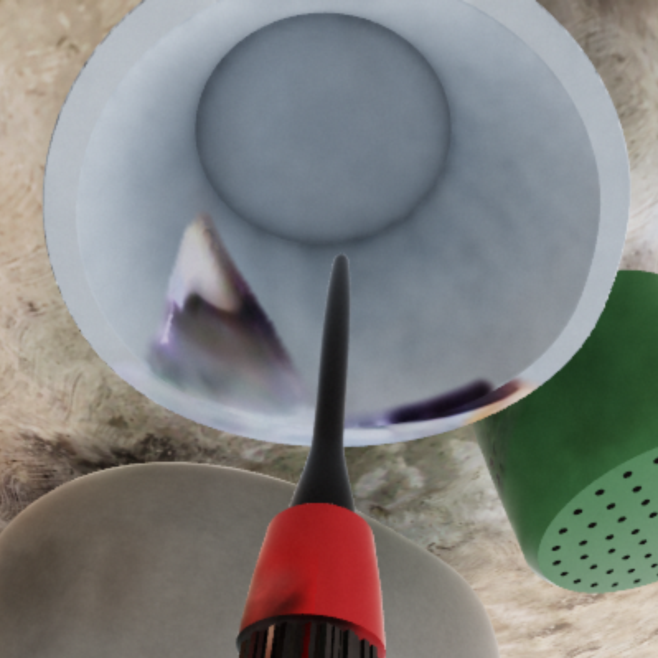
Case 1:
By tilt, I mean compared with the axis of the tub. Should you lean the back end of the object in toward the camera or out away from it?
away
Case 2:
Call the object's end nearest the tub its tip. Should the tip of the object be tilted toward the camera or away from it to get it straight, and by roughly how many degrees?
Toward the camera, 6.5°
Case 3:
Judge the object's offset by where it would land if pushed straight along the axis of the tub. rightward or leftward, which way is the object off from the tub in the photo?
leftward
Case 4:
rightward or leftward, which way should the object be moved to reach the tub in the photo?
rightward
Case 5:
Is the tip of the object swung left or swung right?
It's swung right.
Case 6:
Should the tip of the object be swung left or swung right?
It should be swung left.
